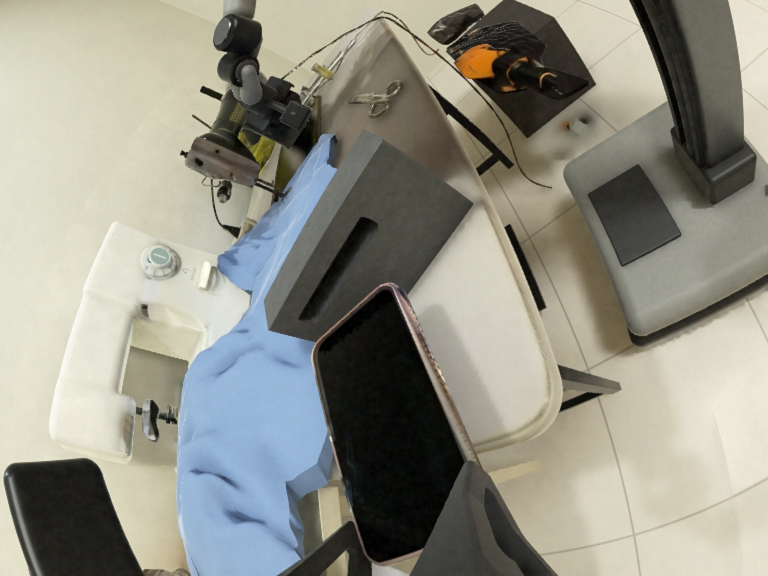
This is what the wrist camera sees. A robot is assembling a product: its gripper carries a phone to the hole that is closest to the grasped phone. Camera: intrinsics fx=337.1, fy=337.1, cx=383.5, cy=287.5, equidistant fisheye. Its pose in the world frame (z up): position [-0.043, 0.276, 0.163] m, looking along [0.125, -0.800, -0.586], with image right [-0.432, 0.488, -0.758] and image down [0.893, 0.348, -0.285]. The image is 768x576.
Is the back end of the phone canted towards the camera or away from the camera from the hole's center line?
Away

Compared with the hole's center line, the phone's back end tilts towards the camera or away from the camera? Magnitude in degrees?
Away, 4 degrees

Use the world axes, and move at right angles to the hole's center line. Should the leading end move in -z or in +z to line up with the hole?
+z

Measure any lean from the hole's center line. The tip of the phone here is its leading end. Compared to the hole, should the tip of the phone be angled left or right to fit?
Left.

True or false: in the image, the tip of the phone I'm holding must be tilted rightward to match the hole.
False

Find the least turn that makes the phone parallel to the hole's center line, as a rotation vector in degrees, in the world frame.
[0, 0, 7]

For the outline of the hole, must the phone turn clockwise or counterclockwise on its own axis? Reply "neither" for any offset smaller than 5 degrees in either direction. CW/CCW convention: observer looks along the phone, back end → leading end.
Counterclockwise

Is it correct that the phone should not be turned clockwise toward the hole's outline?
Yes

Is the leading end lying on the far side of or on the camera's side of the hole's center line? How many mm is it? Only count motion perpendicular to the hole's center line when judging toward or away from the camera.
Far side, 23.8 mm

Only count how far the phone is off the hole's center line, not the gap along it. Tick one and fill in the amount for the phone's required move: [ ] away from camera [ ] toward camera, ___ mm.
Toward camera, 23.8 mm

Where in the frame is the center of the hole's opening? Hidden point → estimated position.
[336, 274]

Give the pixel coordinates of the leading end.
[351, 315]

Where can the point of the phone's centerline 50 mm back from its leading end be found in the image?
[370, 378]

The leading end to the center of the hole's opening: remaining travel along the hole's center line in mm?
15.7 mm

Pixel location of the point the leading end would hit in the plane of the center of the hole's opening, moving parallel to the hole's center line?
[344, 301]
